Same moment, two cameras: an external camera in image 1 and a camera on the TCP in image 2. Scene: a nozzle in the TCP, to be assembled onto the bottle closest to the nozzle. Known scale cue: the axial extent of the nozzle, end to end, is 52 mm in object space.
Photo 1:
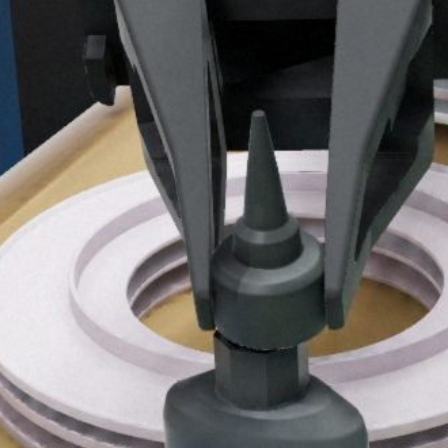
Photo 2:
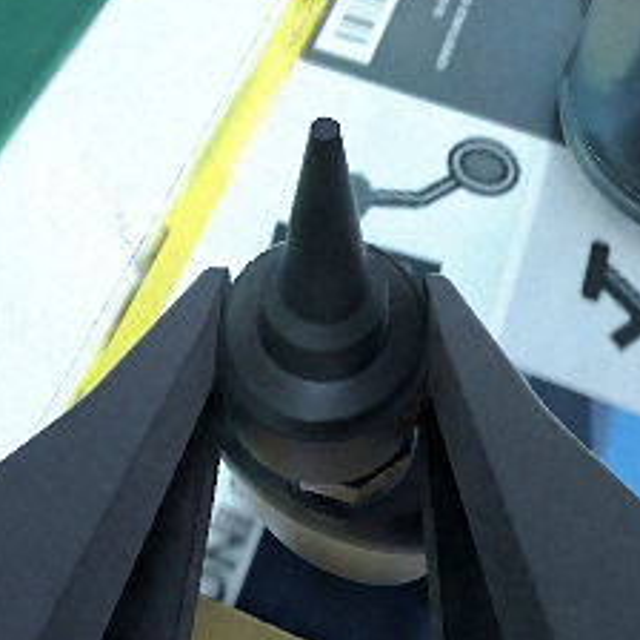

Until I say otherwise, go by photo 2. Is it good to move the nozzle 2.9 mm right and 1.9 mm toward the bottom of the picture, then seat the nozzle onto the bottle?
No. Tilt the nozzle's top 8° toward the bottom of the picture, pivoting on its leading end. Then make that move, and push it straight on.
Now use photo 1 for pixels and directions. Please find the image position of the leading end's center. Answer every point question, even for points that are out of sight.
(272, 315)
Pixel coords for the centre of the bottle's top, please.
(260, 330)
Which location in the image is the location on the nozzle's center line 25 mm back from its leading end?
(265, 221)
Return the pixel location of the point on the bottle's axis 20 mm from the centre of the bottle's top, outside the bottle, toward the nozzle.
(256, 250)
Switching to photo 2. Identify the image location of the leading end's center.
(323, 378)
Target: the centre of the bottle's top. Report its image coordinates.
(345, 403)
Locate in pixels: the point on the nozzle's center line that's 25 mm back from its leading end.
(324, 285)
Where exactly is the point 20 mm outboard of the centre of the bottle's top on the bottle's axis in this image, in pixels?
(347, 361)
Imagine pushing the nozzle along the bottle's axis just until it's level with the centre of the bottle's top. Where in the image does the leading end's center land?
(324, 388)
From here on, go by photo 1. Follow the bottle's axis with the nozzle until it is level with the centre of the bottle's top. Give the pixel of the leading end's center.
(273, 334)
